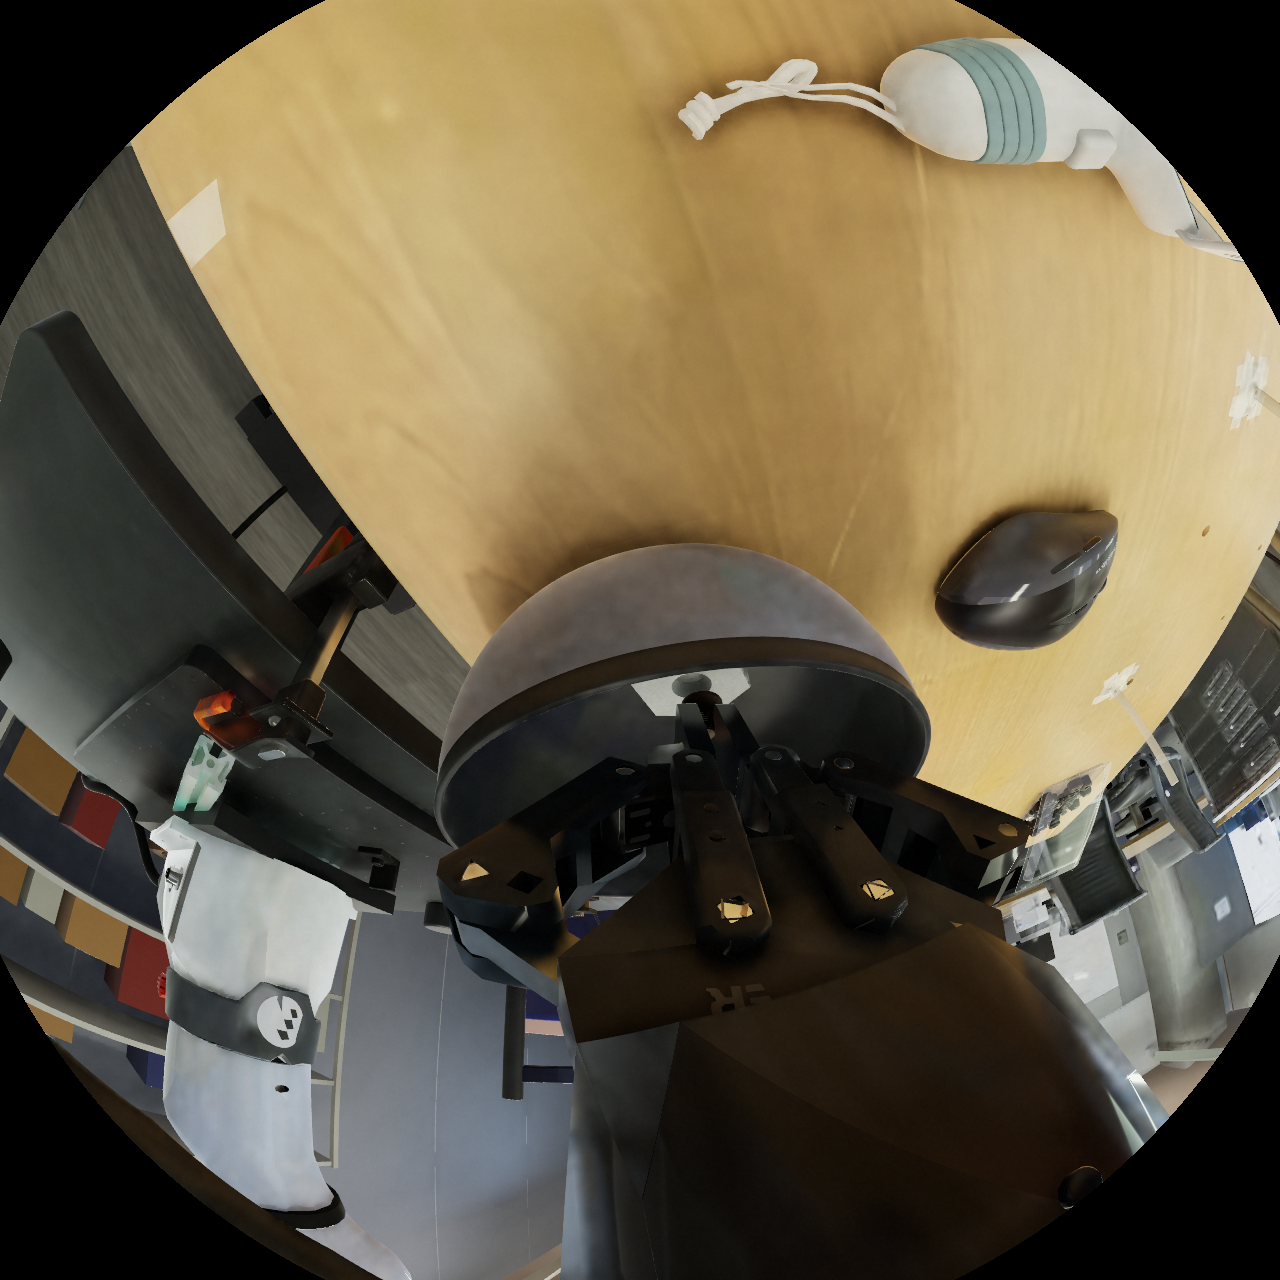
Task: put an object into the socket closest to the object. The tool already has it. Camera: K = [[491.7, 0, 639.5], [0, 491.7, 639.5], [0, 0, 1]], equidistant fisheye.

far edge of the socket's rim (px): x=693, y=697
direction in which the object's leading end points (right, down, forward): [-0.02, -0.67, 0.74]
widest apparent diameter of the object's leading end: 42 px
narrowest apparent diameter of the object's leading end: 27 px
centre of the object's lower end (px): x=701, y=703
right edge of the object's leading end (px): x=722, y=701
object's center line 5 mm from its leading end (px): x=702, y=714
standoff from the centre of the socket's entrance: 15.4 mm
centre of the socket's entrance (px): x=691, y=686
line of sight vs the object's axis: 50°

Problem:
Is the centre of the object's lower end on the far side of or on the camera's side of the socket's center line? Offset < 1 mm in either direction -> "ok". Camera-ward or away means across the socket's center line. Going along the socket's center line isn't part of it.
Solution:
camera's side

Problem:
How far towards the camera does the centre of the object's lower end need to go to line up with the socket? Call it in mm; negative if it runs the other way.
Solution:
-8.5
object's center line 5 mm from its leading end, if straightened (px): x=702, y=715
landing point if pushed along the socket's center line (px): x=697, y=671
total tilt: 4°
